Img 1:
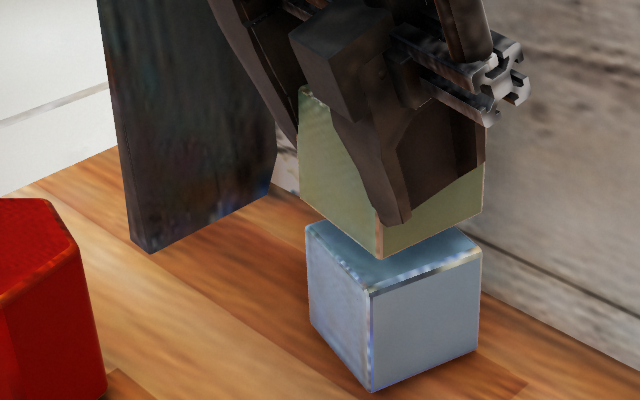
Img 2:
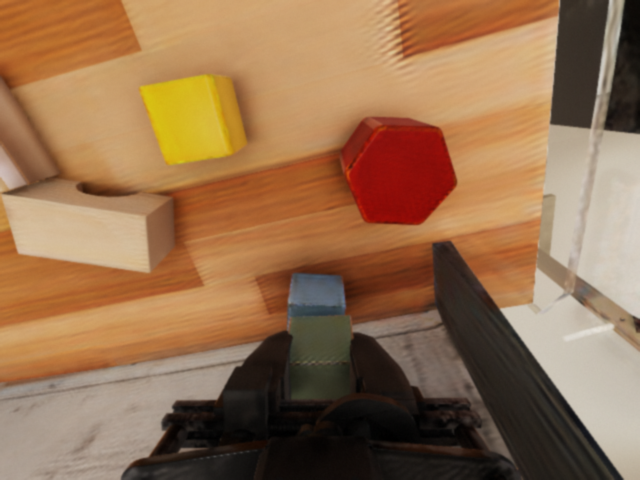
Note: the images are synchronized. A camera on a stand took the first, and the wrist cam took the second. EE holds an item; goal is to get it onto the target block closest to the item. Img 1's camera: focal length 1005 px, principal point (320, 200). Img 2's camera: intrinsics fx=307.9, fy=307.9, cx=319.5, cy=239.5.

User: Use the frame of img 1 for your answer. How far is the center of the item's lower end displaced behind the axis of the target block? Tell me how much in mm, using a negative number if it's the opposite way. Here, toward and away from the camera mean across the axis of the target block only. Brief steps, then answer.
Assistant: Img 1: leading end at (390, 205), target block at (391, 235)
Img 2: leading end at (321, 338), target block at (315, 327)
Let g be the gap along the axis, d the offset away from img 1's camera, and s the offset to the right in img 1
s ≈ -0.3 mm
In img 1 it looks 6.7 mm out along the axis: 0.82 g + 0.58 d = 6.7
In img 2 it looks 3.6 mm across the axis (right is positive): 0.84 d - 0.54 s = 3.6
Solving: g = 5.3 mm, d = 4.1 mm
So: 4.1

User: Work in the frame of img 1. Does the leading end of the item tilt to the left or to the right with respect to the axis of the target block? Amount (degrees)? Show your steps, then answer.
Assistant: Leading end at (390, 205)
10 mm back along its center line: (390, 167)
If it were straight, that would be at (390, 167)
The difference has a component of 0.1 px to the right
At about 4.6 px/mm, that's 0.1 / 4.6 = 0.0 mm
Its tail end leans asin(0.0 / 10) = 0° that way
So: 0 deg

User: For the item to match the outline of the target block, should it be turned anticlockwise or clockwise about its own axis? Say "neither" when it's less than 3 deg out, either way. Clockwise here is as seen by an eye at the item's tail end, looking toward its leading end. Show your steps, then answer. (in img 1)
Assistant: Across its leading end, its midline runs from (336, 229) to (440, 183)
Matched to the target block, that would run from (332, 225) to (445, 187)
So it's rolled about 7° anticlockwise
So: clockwise
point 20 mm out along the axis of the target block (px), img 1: (391, 158)
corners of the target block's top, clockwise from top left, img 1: (302, 223), (412, 186), (485, 248), (367, 292)
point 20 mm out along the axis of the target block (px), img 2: (314, 357)
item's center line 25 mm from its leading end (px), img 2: (321, 379)
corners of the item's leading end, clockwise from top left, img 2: (289, 315), (350, 314), (351, 358), (295, 360)
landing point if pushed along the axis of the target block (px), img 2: (321, 330)
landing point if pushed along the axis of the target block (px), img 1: (390, 225)

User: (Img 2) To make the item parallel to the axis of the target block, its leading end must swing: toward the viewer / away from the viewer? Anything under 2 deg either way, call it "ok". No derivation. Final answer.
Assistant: ok
